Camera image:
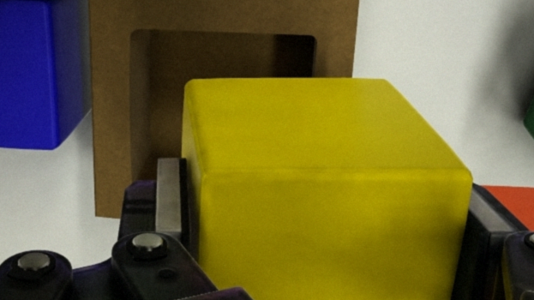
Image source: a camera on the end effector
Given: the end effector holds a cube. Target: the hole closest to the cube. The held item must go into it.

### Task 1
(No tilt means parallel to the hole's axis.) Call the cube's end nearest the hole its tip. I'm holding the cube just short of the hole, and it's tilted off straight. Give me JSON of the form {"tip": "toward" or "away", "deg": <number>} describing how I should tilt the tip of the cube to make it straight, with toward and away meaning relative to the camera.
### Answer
{"tip": "away", "deg": 2}
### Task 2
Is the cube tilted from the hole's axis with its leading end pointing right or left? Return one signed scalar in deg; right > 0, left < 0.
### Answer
-12
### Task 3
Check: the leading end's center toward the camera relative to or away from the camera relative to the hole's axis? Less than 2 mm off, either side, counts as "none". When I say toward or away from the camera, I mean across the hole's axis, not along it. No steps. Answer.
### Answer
Toward
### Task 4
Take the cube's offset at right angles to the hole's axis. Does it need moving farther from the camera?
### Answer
Yes.
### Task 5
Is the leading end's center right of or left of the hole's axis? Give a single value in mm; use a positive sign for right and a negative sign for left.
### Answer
19.0
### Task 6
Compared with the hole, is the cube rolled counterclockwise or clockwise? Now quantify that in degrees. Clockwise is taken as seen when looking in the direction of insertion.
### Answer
Clockwise, 1°
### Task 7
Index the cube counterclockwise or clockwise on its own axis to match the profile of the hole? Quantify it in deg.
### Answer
Counterclockwise, 1°
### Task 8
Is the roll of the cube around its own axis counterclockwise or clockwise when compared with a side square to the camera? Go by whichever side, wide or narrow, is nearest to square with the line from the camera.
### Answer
Clockwise
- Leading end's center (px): [278, 166]
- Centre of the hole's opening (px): [218, 119]
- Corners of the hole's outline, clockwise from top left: [128, 27], [317, 35], [304, 207], [130, 192]
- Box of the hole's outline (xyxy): [128, 27, 317, 207]
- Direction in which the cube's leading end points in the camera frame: [0.01, -0.39, 0.92]
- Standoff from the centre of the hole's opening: 33.2 mm
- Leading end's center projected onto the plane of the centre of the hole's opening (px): [283, 121]
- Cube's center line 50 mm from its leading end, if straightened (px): [268, 272]
